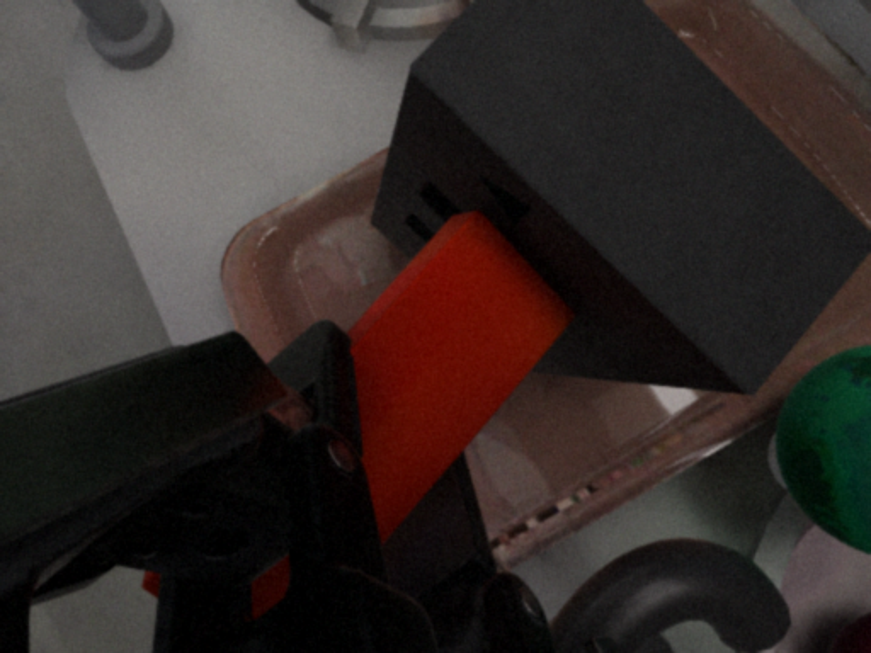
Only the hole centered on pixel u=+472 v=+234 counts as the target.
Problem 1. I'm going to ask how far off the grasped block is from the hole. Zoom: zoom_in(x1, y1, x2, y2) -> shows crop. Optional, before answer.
zoom_in(260, 90, 700, 530)
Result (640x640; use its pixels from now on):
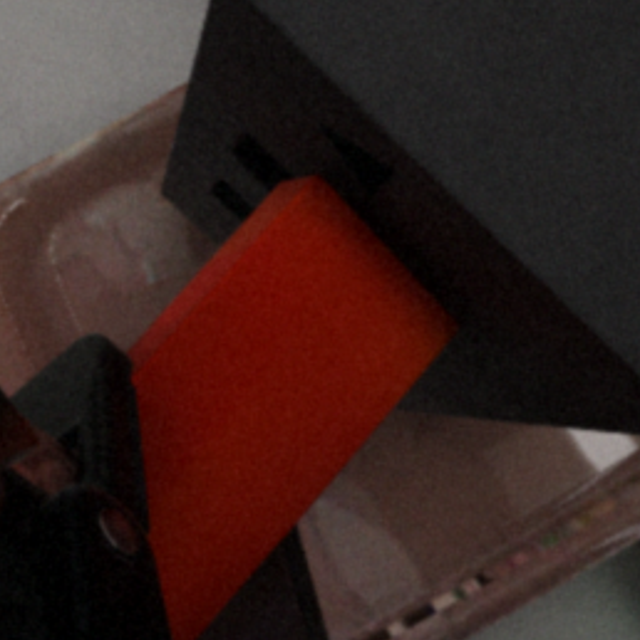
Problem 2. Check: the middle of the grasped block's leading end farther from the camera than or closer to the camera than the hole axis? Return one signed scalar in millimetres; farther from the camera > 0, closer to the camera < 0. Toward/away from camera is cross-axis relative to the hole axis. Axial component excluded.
-14.9
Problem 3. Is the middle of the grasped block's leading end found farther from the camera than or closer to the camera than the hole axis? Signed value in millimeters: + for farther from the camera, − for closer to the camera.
-14.9
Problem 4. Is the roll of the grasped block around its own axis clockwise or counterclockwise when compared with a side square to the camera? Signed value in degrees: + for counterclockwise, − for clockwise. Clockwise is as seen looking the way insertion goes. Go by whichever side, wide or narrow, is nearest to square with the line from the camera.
-19
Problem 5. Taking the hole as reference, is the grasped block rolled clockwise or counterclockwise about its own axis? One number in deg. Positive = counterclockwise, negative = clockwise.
-12
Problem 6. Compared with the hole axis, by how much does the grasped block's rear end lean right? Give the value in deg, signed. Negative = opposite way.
+1
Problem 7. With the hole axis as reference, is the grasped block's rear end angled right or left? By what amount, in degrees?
1° right
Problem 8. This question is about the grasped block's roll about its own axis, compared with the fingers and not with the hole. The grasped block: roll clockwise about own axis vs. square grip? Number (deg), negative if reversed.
-9
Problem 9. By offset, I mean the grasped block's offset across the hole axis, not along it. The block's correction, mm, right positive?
-10.5 mm
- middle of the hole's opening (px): [308, 210]
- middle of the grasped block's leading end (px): [371, 251]
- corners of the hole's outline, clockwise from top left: [242, 127], [395, 272], [367, 283], [229, 152]
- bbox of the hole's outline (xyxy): [229, 127, 395, 283]
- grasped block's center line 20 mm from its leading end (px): [275, 360]
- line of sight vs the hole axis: 75°
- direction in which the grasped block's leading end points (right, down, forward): [0.65, -0.74, 0.13]
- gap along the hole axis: 2.3 mm
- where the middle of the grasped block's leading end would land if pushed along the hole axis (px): [382, 238]
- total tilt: 1°
